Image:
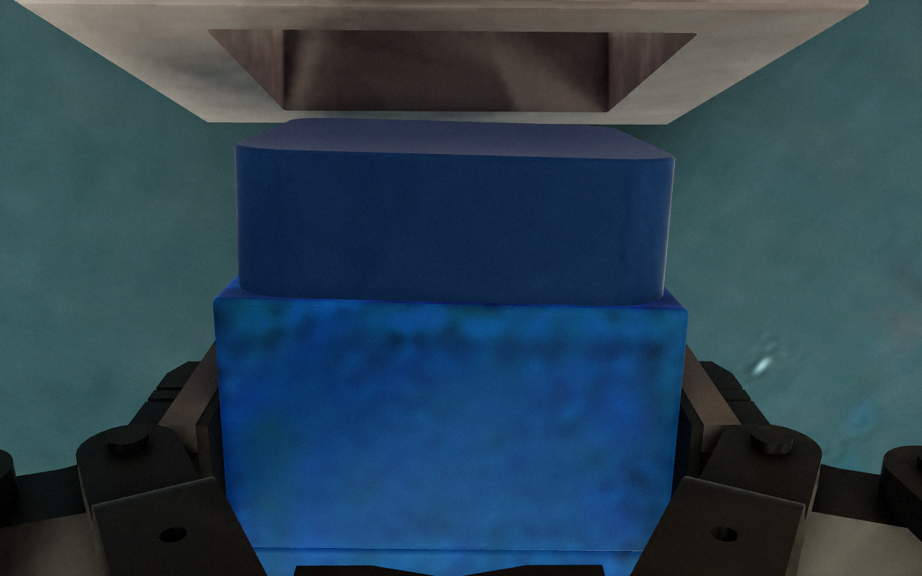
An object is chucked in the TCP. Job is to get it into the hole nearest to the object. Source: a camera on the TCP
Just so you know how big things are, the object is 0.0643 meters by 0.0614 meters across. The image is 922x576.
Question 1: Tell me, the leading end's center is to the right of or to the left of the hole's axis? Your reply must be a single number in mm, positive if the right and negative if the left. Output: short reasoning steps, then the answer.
Leading end at (454, 132), hole at (449, 79)
Gap along the axis ≈ 9.4 mm
Pushed straight in, it lands at (454, 73)
Its miss has a component of 5.0 px to the right
Scale that way ≈ 6.11 px/mm
Offset = 5.0 / 6.11 = 0.8 mm
Final answer: +0.8
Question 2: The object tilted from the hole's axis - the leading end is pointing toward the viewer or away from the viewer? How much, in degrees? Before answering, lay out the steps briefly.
If it were straight, the object would be seen about 82° from end-on
It's seen about 95° from end-on
Its rear end leans 95 - 82 = 13° away from the viewer, so its leading end points toward the viewer
Final answer: 13° toward
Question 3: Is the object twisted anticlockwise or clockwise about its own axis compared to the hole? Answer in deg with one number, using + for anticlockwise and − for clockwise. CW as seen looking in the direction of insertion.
+1
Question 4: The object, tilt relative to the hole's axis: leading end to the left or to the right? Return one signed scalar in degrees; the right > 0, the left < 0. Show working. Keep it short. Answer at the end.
Leading end at (454, 132)
50 mm back along its center line: (450, 420)
If it were straight, that would be at (454, 440)
The difference has a component of 4.6 px to the left
At about 5.91 px/mm, that's 4.6 / 5.91 = 0.8 mm
Its rear end leans asin(0.8 / 50) = 1° that way, so its leading end points to the right
Final answer: +1
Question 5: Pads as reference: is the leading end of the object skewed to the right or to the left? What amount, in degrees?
1° right
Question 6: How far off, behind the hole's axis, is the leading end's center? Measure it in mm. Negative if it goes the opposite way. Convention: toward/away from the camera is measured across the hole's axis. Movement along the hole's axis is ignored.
-4.5
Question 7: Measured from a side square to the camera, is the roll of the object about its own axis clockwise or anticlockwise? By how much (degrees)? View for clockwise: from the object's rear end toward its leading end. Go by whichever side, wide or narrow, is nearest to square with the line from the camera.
0°
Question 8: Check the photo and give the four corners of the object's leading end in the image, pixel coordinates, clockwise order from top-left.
(219, 148), (296, 116), (610, 122), (690, 156)
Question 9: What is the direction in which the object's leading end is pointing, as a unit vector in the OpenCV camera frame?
[0.02, -0.97, -0.25]
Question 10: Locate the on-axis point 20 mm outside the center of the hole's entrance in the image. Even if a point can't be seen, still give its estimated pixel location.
(449, 200)
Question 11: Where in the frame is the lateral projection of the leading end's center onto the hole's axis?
(449, 136)
